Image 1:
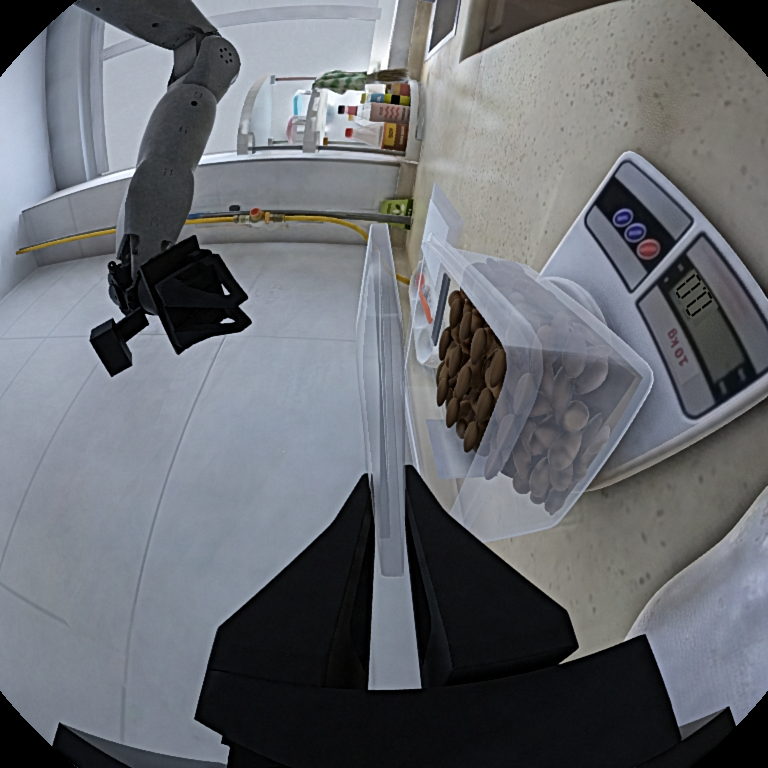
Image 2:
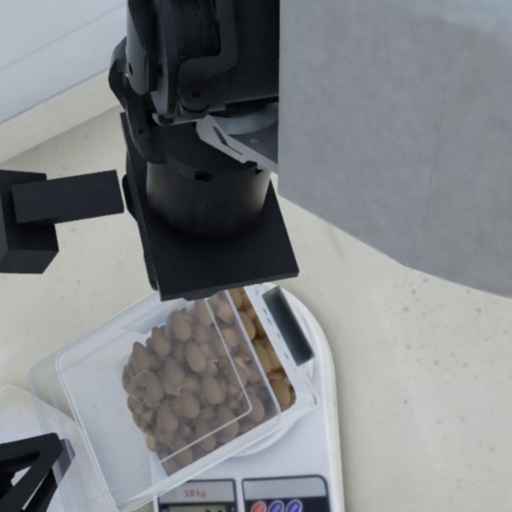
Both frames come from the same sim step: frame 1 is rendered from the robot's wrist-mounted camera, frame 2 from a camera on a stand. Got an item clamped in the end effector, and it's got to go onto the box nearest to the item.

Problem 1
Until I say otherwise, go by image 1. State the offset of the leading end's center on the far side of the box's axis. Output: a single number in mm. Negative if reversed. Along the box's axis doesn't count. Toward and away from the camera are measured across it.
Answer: -14.0

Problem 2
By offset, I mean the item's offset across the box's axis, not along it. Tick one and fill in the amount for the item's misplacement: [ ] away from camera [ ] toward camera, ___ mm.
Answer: Toward camera, 14.0 mm

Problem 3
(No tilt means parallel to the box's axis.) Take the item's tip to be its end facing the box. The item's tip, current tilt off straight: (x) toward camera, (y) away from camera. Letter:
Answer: x

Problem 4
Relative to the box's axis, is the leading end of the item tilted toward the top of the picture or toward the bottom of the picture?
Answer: up

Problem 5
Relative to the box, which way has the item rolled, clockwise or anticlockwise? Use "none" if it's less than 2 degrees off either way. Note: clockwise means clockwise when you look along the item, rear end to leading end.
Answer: none

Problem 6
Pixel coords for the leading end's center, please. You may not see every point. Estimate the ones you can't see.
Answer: (395, 372)

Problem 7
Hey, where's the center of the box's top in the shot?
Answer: (429, 375)

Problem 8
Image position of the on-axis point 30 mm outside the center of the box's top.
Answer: (375, 371)

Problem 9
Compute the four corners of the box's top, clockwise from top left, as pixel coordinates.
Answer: (423, 236), (518, 357), (429, 561), (399, 380)

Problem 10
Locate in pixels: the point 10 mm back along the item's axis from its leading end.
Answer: (375, 373)

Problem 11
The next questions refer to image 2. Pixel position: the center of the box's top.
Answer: (171, 379)

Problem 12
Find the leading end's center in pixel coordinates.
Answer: (149, 395)

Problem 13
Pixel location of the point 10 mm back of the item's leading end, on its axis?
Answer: (142, 393)

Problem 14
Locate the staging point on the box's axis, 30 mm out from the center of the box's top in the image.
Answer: (152, 377)

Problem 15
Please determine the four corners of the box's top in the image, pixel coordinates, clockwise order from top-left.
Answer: (54, 357), (227, 250), (304, 403), (114, 510)

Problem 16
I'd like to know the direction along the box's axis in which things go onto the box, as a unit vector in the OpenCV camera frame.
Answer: [0.39, 0.23, 0.89]

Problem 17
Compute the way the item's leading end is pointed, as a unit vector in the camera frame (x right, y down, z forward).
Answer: [0.41, 0.38, 0.83]

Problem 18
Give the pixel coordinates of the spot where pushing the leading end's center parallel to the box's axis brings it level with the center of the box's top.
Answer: (162, 396)

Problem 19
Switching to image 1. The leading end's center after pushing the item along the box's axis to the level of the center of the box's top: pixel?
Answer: (435, 375)

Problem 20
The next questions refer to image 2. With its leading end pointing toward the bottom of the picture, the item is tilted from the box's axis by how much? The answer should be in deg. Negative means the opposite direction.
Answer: +9

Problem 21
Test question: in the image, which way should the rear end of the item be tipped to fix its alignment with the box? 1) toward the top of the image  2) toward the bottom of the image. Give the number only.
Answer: 2

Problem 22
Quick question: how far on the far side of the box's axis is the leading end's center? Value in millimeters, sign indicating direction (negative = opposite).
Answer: +5.7

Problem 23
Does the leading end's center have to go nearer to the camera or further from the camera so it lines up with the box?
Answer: nearer
